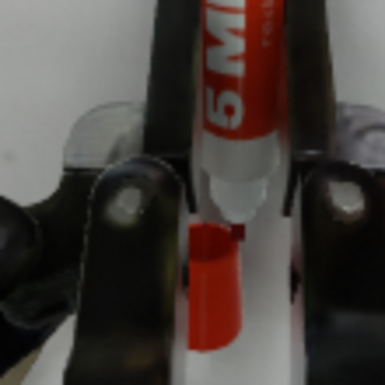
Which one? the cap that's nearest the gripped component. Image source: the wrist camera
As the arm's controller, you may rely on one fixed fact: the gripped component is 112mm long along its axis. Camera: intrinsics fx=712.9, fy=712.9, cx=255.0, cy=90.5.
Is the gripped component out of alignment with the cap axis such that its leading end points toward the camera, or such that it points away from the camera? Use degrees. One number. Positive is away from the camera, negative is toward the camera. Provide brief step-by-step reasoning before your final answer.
Leading end at [237, 235]
50 mm back along its center line: [241, 27]
If it were straight, that would be at [246, 16]
The difference has a component of 9.7 px toward the camera
At about 2.09 px/mm, that's 9.7 / 2.09 = 4.6 mm
Its rear end leans asin(4.6 / 50) = 5° that way, so its leading end points away from the camera
Answer: +5
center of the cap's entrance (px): [204, 242]
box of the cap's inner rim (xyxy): [176, 225, 232, 261]
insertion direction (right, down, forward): [-0.04, 0.89, 0.46]
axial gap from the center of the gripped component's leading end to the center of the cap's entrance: 3.5 mm
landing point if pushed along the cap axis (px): [237, 248]
